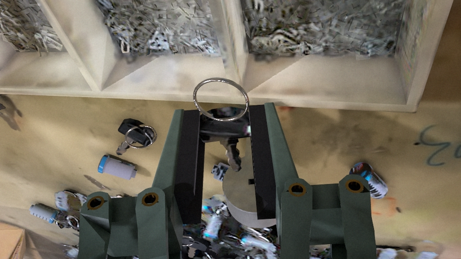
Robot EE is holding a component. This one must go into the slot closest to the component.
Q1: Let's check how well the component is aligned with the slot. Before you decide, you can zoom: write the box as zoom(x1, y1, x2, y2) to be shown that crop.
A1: zoom(180, 110, 280, 210)
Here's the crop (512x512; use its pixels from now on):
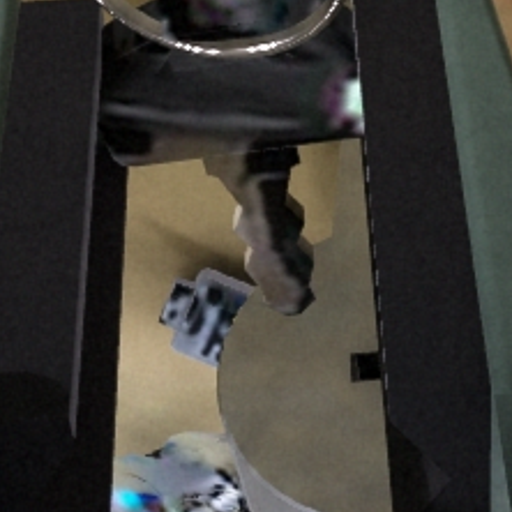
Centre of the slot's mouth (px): (394, 364)
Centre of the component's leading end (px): (292, 307)
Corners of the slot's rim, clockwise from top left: (355, 355), (432, 348), (434, 373), (356, 379)
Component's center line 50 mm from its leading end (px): (220, 40)
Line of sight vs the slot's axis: 34°
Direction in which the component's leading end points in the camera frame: [0.15, 0.58, 0.80]
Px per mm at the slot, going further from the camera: 7.1
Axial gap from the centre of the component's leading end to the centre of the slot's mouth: 12 mm
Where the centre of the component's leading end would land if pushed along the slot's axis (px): (306, 366)
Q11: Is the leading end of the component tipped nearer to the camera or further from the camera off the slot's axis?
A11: Further
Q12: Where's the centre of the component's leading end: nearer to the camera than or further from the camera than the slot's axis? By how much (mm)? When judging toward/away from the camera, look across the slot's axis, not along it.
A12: Further, 2 mm
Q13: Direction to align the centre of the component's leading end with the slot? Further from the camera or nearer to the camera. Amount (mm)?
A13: Nearer, 2 mm
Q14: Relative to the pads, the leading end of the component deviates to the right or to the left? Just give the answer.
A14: Right
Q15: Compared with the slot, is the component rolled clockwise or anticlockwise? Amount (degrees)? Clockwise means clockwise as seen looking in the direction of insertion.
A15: Anticlockwise, 2°
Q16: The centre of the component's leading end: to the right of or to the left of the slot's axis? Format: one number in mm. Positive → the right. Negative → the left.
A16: -10
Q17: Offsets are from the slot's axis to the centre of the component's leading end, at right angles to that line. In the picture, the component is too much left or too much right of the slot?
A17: Too much left
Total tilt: 6°
